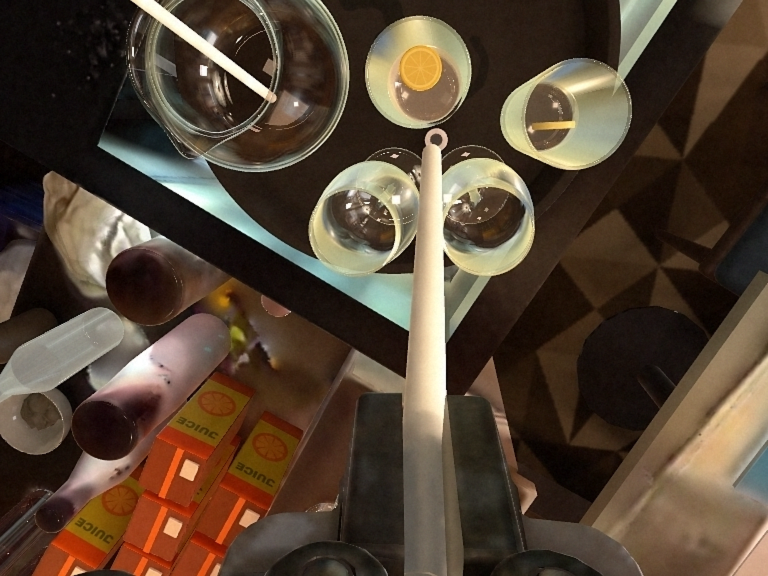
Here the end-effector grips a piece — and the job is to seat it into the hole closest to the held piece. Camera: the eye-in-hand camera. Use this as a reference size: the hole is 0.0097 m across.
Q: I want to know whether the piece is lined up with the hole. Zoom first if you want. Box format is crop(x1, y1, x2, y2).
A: crop(380, 100, 480, 200)
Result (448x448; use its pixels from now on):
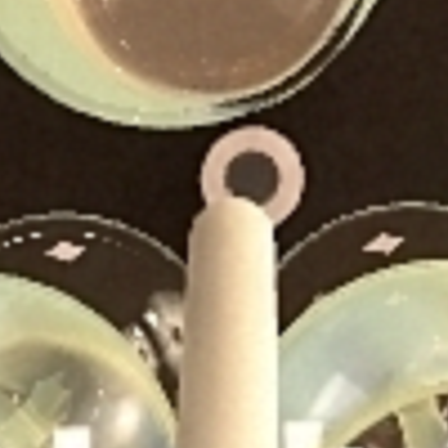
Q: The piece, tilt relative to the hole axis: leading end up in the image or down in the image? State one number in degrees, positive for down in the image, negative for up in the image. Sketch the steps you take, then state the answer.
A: Leading end at x=231, y=238
50 mm back along its center line: x=227, y=421
If it were straight, that would be at x=223, y=265
The difference has a component of 157.3 px down in the image
At about 12.99 px/mm, that's 157.3 / 12.99 = 12.1 mm
Its tail end leans asin(12.1 / 50) = 14° that way, so its leading end points up in the image
=> -14
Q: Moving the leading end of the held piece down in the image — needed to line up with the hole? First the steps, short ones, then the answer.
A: Leading end at x=231, y=238, hole at x=251, y=179
Gap along the axis ≈ 203.0 mm
Pushed straight in, it lands at x=248, y=188
Its miss has a component of 9.4 px down in the image
Scale that way ≈ 6.12 px/mm
Offset = 9.4 / 6.12 = 1.5 mm
=> no
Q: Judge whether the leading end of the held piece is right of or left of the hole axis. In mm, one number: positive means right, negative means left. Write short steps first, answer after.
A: Leading end at x=231, y=238, hole at x=251, y=179
Gap along the axis ≈ 203.0 mm
Pushed straight in, it lands at x=248, y=188
Its miss has a component of 3.3 px left
Scale that way ≈ 5.96 px/mm
Offset = 3.3 / 5.96 = 0.6 mm
=> -0.6
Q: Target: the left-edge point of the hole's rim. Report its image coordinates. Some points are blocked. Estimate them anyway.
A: x=222, y=179
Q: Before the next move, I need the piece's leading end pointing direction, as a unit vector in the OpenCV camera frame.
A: [0.08, -0.49, 0.87]
